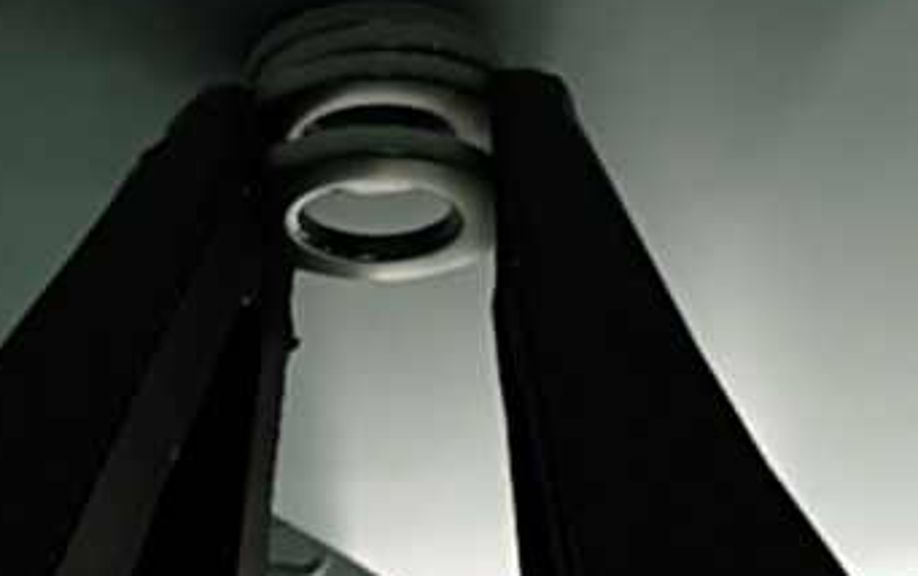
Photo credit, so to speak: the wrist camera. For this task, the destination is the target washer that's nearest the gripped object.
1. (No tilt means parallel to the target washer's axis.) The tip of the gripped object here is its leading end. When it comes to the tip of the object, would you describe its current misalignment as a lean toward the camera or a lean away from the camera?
Away
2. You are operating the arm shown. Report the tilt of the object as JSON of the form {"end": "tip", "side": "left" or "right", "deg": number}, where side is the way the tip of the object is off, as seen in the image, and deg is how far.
{"end": "tip", "side": "right", "deg": 2}
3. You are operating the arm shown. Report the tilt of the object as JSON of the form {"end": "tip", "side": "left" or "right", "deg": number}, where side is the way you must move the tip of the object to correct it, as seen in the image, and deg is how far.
{"end": "tip", "side": "left", "deg": 2}
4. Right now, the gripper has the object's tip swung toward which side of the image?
Right
